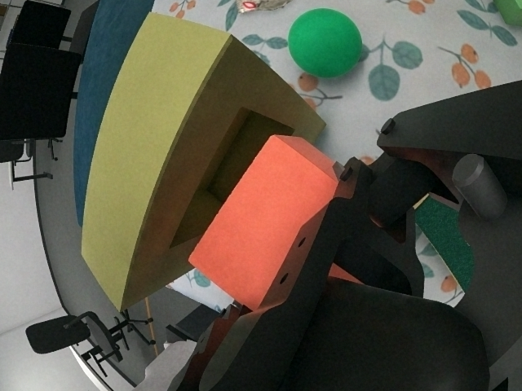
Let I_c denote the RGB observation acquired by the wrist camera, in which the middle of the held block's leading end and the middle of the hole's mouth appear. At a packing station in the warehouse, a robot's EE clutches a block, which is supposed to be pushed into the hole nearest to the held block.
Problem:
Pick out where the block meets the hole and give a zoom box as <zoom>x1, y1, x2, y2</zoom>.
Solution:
<zoom>130, 10, 400, 280</zoom>
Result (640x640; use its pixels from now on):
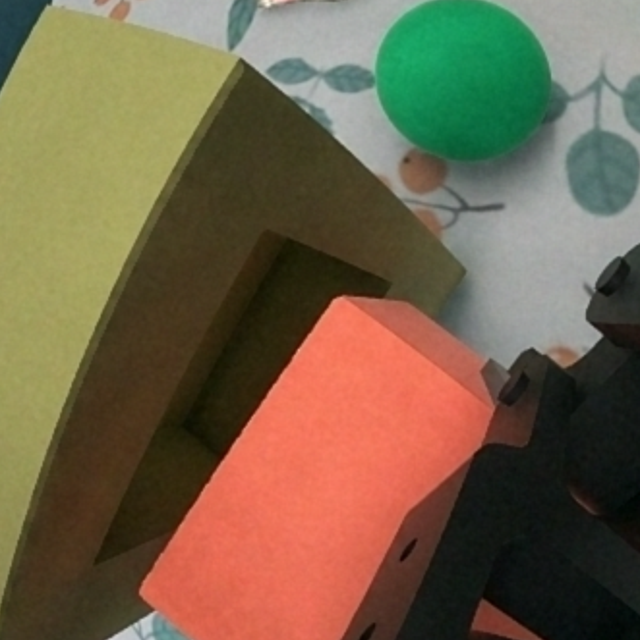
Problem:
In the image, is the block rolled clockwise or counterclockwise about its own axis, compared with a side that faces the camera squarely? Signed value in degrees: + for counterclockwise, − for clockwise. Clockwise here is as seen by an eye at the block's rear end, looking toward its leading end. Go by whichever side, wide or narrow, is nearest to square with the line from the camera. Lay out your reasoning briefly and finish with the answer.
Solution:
Across its leading end, its midline runs from (211, 531) to (380, 296)
Square to the camera, that would run from (189, 546) to (384, 307)
So it's rolled about 23° counterclockwise
Answer: 23
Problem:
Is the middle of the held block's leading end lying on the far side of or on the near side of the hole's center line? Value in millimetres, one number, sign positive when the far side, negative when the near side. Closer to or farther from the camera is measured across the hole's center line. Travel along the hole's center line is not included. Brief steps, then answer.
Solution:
Leading end at (286, 426), hole at (259, 405)
Gap along the axis ≈ 6.5 mm
Pushed straight in, it lands at (265, 409)
Its miss has a component of 6.8 px to the far side
Scale that way ≈ 1.55 px/mm
Offset = 6.8 / 1.55 = 4.4 mm
Answer: 4.4
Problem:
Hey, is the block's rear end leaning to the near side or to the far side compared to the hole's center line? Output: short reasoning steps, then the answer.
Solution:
If it were straight, the block would be seen about 73° from end-on
It's seen about 81° from end-on
Its rear end leans 81 - 73 = 8° to the far side, so its leading end points to the near side
Answer: Far side
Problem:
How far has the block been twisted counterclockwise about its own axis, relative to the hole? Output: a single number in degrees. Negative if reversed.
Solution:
0
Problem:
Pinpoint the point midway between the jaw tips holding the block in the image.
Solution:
(418, 521)
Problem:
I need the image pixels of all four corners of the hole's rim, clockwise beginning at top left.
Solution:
(264, 228), (393, 282), (258, 490), (91, 567)
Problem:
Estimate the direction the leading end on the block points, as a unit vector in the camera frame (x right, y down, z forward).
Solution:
[-0.77, -0.63, 0.10]
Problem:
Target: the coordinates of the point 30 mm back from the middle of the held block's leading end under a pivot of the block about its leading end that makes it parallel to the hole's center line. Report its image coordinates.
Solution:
(392, 512)
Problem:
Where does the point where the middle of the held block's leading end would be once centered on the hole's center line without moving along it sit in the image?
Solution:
(281, 423)
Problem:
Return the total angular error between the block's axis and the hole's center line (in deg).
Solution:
8°
